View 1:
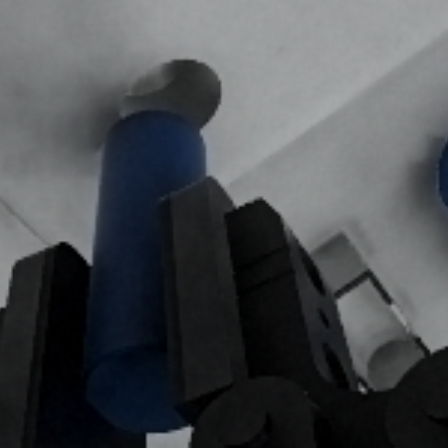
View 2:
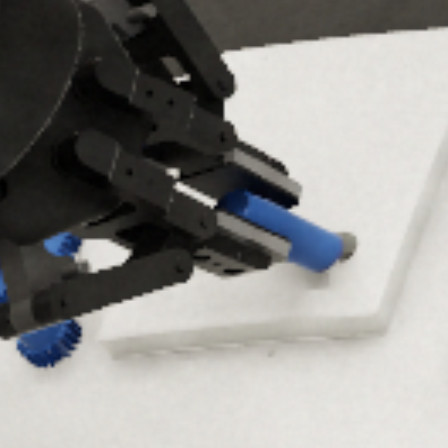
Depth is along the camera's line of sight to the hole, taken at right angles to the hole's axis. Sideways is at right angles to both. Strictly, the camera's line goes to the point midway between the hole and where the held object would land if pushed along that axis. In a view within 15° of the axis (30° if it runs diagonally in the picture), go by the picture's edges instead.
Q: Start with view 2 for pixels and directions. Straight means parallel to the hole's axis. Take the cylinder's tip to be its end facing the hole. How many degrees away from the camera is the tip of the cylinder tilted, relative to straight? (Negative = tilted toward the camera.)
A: 3.1°

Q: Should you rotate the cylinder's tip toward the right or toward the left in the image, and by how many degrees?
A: Toward the left, 20.8°

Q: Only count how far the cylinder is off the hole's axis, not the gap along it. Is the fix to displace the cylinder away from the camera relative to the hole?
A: Yes

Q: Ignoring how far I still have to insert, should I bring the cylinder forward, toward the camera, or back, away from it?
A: I should bring it back.

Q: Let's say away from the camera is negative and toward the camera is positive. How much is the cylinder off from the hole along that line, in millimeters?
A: +5 mm

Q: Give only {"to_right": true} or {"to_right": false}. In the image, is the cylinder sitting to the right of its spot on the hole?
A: {"to_right": false}

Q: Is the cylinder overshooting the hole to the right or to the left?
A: left

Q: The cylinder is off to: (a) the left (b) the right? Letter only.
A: a
